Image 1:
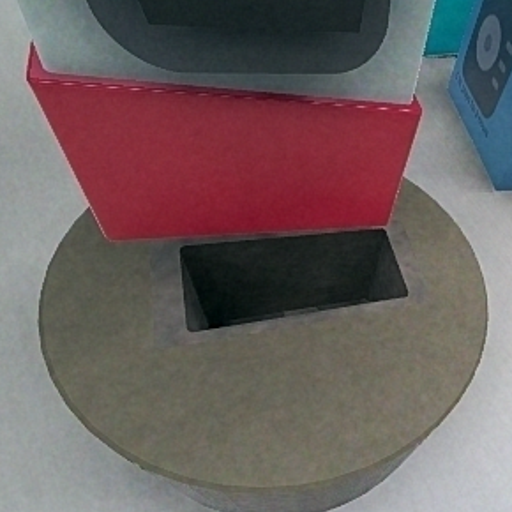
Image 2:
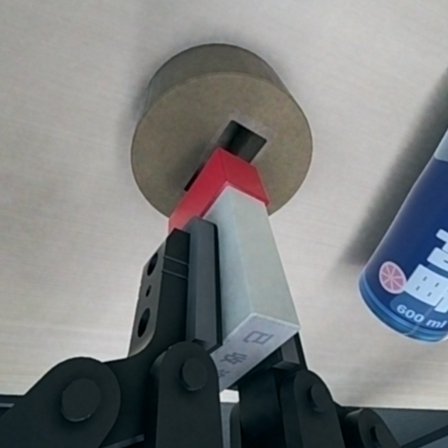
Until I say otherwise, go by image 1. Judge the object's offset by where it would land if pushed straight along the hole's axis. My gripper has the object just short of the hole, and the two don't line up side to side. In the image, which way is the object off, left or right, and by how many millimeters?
Left, 6.0 mm
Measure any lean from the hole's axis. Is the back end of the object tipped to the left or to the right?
right
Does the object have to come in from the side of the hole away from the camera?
Yes
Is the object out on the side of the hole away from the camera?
Yes
